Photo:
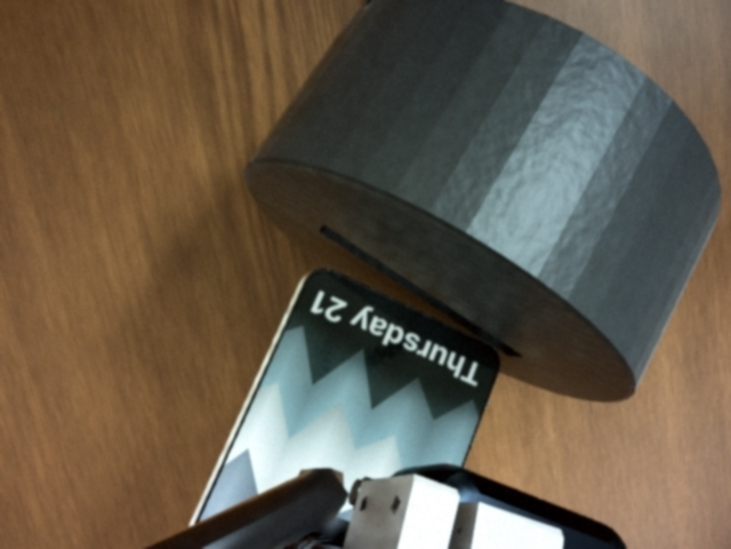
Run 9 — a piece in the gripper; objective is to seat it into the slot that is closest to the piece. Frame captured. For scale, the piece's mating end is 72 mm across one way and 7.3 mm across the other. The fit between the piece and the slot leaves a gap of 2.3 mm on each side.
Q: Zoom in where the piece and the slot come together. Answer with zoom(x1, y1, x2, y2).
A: zoom(180, 109, 620, 549)
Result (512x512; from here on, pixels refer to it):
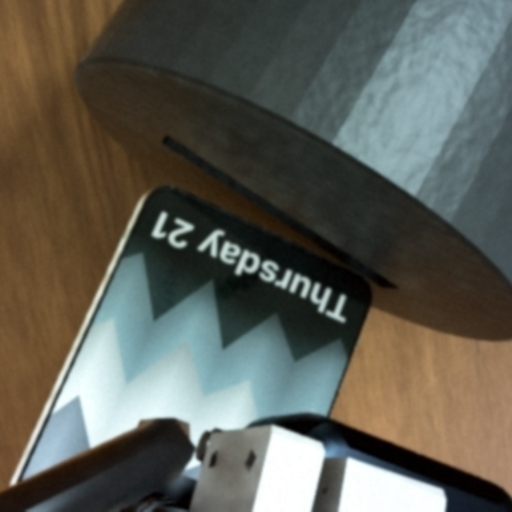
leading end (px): x=268, y=230
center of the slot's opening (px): x=280, y=215
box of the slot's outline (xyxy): [160, 134, 401, 288]
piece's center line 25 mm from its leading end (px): x=233, y=314
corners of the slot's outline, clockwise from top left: x=166, y=134, x=401, y=288, x=381, y=287, x=160, y=142
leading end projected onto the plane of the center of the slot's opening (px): x=277, y=216

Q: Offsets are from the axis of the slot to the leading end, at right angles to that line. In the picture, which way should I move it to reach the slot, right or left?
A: right

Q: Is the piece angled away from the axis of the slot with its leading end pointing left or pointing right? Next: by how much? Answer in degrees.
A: 7.9° left

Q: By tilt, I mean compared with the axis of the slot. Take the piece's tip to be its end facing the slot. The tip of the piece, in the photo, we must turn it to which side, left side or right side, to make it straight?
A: right

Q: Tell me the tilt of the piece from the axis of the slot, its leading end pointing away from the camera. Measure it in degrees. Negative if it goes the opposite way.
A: -1.7
